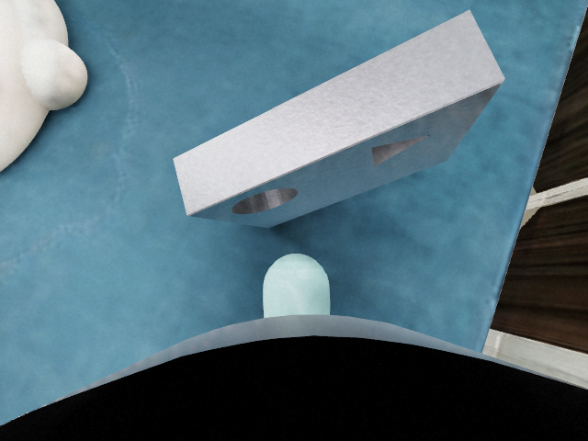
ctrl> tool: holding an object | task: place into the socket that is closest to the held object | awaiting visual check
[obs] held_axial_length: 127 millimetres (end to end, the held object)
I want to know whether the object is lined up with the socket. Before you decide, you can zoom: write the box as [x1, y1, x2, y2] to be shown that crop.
[200, 130, 420, 350]
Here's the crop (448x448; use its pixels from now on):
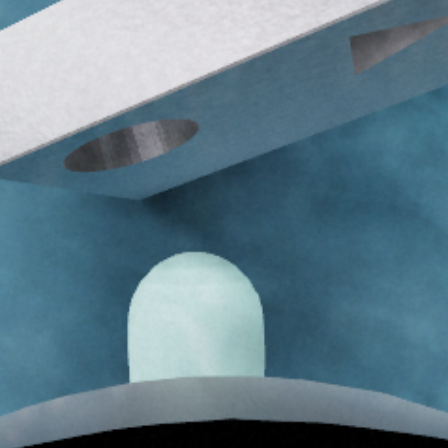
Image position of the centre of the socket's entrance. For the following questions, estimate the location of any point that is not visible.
x=132, y=147
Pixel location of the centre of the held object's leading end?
x=193, y=251
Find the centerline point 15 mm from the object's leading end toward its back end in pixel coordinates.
x=195, y=314
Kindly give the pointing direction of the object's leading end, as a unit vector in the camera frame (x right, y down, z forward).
[-0.02, -1.00, 0.08]
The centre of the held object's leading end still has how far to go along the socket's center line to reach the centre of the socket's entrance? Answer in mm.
29 mm
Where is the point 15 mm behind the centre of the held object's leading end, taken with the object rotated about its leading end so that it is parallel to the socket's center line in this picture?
x=213, y=312
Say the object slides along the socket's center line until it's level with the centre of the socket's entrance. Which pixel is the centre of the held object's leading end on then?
x=159, y=141
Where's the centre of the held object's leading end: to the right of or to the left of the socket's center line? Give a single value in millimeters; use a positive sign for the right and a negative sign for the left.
7
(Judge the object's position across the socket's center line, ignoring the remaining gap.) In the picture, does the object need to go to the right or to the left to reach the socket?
It needs to go to the left.
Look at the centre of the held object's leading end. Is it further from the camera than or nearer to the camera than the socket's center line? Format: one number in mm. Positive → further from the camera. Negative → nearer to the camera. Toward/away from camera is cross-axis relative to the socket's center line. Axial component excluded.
2
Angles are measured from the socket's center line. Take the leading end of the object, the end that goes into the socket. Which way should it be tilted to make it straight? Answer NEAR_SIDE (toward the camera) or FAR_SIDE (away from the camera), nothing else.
FAR_SIDE
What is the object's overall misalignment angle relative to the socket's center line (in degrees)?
17 deg
